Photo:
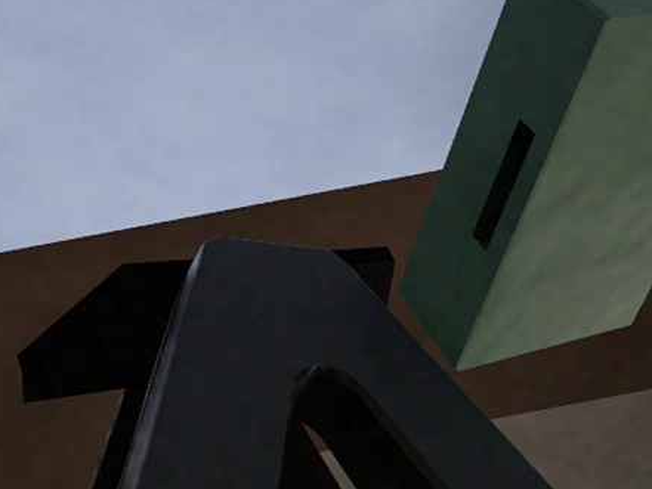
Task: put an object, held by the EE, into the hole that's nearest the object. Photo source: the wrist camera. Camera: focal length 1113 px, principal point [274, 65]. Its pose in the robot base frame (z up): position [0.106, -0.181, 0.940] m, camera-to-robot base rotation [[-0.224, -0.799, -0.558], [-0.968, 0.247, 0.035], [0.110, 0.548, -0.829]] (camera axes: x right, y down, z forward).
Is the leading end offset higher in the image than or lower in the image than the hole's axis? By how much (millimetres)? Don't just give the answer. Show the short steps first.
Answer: Leading end at [390, 289], hole at [502, 186]
Gap along the axis ≈ 20.2 mm
Pushed straight in, it lands at [543, 256]
Its miss has a component of 76.1 px toward the bottom of the picture
Scale that way ≈ 9.11 px/mm
Offset = 76.1 / 9.11 = 8.4 mm
=> 8.4 mm lower
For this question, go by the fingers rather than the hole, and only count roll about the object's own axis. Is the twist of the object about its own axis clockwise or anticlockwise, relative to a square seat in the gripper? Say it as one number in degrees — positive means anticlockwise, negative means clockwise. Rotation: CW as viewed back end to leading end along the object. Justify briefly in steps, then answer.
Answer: Across its leading end, its midline runs from [386, 282] to [394, 296]
Square in the fingers, that would run from [386, 282] to [394, 296]
So it's rolled about 0°
=> 0
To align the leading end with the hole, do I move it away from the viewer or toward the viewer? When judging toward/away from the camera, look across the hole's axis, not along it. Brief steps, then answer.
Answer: Leading end at [390, 289], hole at [502, 186]
Gap along the axis ≈ 20.2 mm
Pushed straight in, it lands at [543, 256]
Its miss has a component of 24.0 px toward the viewer
Scale that way ≈ 5.82 px/mm
Offset = 24.0 / 5.82 = 4.1 mm
=> Away
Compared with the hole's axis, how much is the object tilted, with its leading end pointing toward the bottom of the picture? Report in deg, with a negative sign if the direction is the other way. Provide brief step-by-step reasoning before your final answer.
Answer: Leading end at [390, 289]
30 mm back along its center line: [104, 345]
If it were straight, that would be at [108, 350]
The difference has a component of 5.8 px toward the top of the picture
At about 11.59 px/mm, that's 5.8 / 11.59 = 0.5 mm
Its back end leans asin(0.5 / 30) = 1° that way, so its leading end points toward the bottom of the picture
=> +1
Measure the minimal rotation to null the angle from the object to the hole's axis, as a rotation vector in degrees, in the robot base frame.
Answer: [2, -1, -1]
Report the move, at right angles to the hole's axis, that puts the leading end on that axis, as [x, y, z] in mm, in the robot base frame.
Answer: [3.6, 1.7, -8.4]
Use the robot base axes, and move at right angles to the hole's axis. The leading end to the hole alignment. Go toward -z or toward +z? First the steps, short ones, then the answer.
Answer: Move toward the bottom of the picture ≈ -8.4 mm, along [-0.71, 0.05, 0.70]
Move away from the viewer ≈ 4.1 mm, along [-0.58, 0.52, -0.63]
z: -8.4 × 0.7 + 4.1 × -0.63 = -8.5 mm
=> -z
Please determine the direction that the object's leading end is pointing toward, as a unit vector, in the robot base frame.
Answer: [-0.39, -0.87, -0.31]
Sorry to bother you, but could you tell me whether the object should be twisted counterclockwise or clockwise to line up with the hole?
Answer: Counterclockwise
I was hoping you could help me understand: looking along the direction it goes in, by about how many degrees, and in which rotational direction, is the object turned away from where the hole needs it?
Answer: 8° clockwise
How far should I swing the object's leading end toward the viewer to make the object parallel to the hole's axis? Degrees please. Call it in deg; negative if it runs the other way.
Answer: -2
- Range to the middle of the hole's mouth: 13.0 cm
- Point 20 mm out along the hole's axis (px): [354, 212]
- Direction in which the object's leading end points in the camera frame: [0.89, -0.08, 0.44]
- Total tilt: 2 degrees
